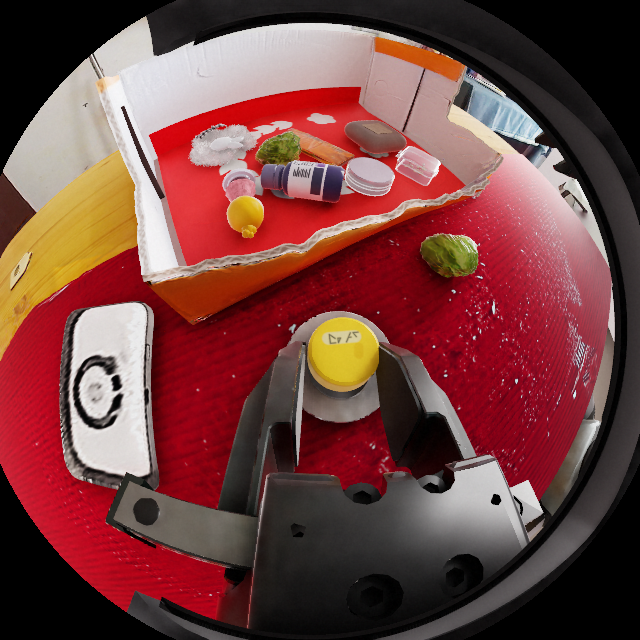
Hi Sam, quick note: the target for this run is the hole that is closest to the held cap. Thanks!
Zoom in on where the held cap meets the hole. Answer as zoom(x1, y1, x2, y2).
zoom(270, 260, 410, 400)
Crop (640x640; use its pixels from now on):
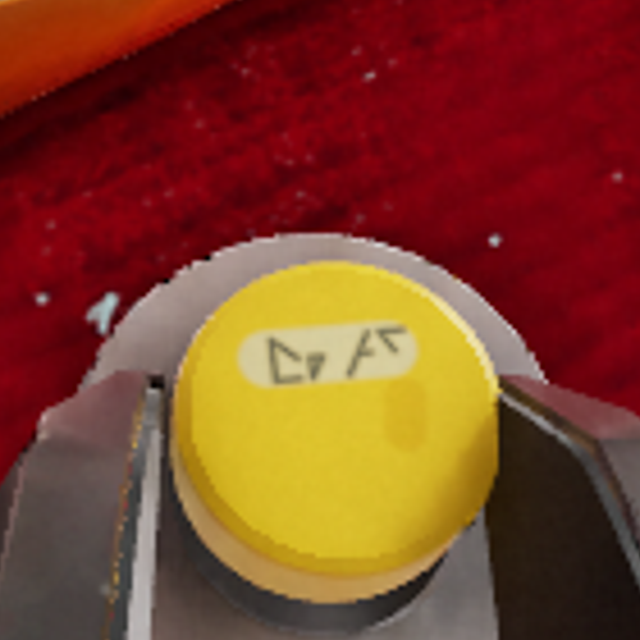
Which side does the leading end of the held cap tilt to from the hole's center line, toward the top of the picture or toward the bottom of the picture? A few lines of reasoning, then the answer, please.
Leading end at (327, 448)
10 mm back along its center line: (340, 415)
If it were straight, that would be at (346, 427)
The difference has a component of 12.2 px toward the top of the picture
At about 10.68 px/mm, that's 12.2 / 10.68 = 1.1 mm
Its rear end leans asin(1.1 / 10) = 6° that way, so its leading end points toward the bottom of the picture
=> down
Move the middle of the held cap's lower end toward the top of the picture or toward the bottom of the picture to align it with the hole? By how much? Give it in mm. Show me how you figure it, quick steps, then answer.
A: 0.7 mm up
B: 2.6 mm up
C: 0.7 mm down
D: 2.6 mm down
Leading end at (327, 448), hole at (327, 479)
Gap along the axis ≈ 3.1 mm
Pushed straight in, it lands at (322, 453)
Its miss has a component of 25.3 px toward the top of the picture
Scale that way ≈ 9.59 px/mm
Offset = 25.3 / 9.59 = 2.6 mm
=> D
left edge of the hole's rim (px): (169, 477)
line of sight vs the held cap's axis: 19°
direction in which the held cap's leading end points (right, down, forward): [-0.04, 0.45, 0.89]
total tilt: 7°
